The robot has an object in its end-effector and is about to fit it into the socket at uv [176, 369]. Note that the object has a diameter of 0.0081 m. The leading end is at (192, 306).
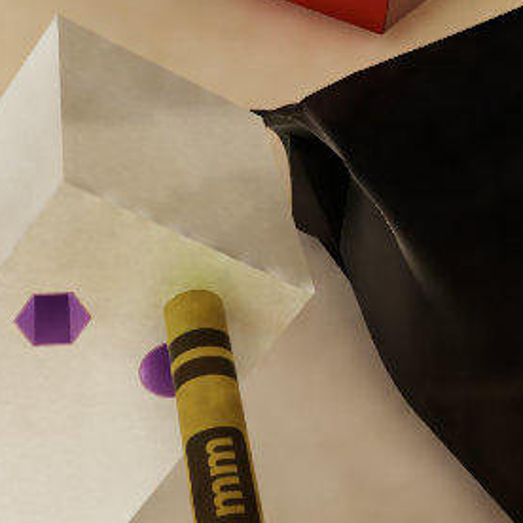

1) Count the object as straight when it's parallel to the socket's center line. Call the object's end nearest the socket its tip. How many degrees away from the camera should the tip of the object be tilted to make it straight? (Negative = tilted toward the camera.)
15°
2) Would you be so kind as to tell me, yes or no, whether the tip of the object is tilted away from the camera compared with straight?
No
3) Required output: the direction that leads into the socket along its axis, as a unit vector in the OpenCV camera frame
[-0.14, -0.43, 0.89]
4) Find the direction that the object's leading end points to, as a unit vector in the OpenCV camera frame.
[-0.17, -0.65, 0.74]
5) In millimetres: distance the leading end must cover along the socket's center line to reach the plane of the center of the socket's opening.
4 mm
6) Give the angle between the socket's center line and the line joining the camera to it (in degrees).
44 degrees
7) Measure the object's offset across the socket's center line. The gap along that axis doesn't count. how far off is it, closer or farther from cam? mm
closer, 14 mm
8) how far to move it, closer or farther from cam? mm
farther, 14 mm
